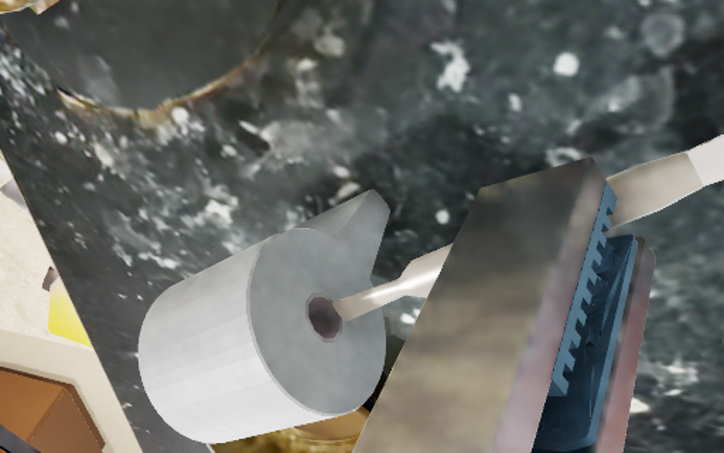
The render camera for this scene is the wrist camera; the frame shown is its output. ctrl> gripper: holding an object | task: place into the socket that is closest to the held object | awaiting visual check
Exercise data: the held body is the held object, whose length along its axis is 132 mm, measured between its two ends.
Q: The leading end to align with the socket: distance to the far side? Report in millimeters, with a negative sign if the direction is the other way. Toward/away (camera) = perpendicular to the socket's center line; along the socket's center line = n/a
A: -1.5

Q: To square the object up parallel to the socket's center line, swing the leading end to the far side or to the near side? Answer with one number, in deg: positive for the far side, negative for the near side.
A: 6

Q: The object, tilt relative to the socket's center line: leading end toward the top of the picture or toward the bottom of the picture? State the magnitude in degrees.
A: Down, 2 degrees
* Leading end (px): [339, 312]
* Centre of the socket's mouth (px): [324, 317]
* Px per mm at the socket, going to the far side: 2.9
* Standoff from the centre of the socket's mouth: 3.5 mm
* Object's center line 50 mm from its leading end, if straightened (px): [529, 243]
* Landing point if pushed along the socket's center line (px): [328, 316]
